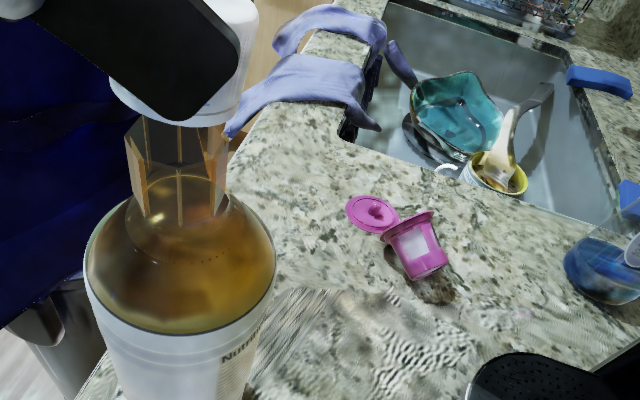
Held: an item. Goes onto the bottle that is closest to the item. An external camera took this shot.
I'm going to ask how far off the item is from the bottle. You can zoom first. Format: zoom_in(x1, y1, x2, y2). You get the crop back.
zoom_in(100, 0, 330, 230)
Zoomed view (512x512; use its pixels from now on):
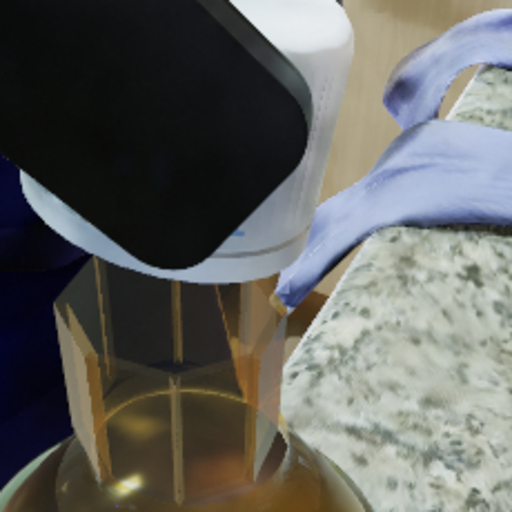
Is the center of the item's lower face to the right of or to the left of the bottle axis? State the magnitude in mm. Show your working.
Lower end at (172, 200), bottle at (174, 305)
Gap along the axis ≈ 13.4 mm
Pushed straight on, it lands at (175, 293)
Its miss has a component of 1.3 px to the right
Scale that way ≈ 8.62 px/mm
Offset = 1.3 / 8.62 = 0.2 mm
Answer: Right, 0.2 mm
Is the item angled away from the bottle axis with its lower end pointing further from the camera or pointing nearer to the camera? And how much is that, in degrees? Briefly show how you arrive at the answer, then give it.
If it were straight, the item would be seen about 56° from end-on
It's seen about 60° from end-on
Its tail end leans 60 - 56 = 4° further from the camera, so its lower end points nearer to the camera
Answer: Nearer, 4°
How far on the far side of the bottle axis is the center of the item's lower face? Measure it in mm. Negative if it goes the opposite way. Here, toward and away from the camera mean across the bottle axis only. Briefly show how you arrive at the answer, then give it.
Lower end at (172, 200), bottle at (174, 305)
Gap along the axis ≈ 13.4 mm
Pushed straight on, it lands at (175, 293)
Its miss has a component of 12.1 px further from the camera
Scale that way ≈ 5.28 px/mm
Offset = 12.1 / 5.28 = 2.3 mm
Answer: 2.3
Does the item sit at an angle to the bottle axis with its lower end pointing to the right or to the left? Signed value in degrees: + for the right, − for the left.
-9
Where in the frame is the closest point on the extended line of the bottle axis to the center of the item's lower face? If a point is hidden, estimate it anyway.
(171, 212)
